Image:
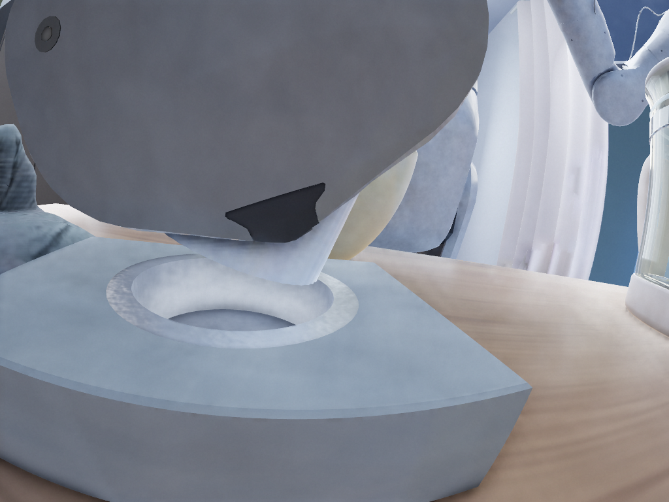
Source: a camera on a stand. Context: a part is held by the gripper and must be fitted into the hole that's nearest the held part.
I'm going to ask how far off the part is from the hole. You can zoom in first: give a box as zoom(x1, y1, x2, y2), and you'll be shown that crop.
zoom(50, 102, 450, 502)
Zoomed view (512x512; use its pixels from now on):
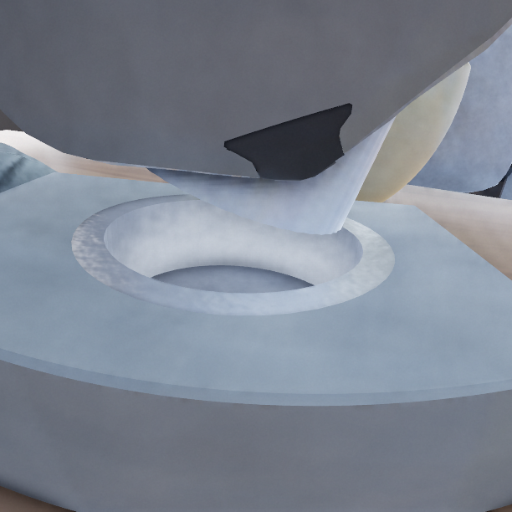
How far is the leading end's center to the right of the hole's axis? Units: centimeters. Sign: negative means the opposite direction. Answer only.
-0.08
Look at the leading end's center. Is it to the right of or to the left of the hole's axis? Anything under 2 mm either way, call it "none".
none
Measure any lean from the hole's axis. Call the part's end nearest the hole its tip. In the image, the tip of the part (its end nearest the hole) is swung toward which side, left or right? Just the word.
left
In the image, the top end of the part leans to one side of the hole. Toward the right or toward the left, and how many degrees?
Toward the right, 18.4°
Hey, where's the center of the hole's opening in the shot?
(234, 232)
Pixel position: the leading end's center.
(232, 173)
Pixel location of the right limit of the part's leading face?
(338, 216)
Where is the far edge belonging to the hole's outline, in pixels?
(235, 200)
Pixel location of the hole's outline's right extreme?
(357, 238)
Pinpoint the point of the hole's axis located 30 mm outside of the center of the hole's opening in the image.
(253, 36)
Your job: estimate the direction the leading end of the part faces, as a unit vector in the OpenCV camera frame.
[-0.44, 0.89, 0.11]
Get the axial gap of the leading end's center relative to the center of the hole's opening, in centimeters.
0.93
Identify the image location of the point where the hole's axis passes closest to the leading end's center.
(237, 174)
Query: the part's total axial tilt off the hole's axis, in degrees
18.5
